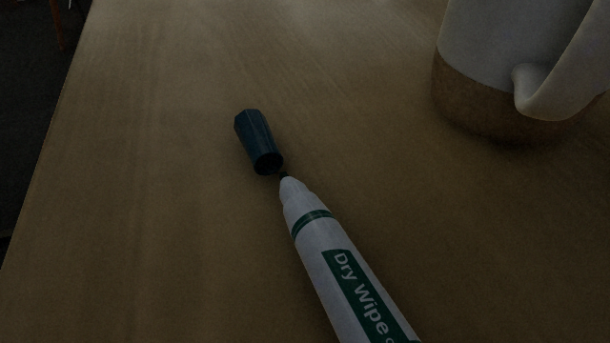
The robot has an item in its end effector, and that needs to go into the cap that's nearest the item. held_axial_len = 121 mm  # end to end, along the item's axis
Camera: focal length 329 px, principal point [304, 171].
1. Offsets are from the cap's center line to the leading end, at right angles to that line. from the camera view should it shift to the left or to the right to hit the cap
to the left
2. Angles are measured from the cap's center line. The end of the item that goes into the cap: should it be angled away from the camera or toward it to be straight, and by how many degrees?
Toward the camera, 9°
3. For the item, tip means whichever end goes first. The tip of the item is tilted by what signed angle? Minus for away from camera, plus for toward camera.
-9°
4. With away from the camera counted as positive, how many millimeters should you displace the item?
-3.0 mm
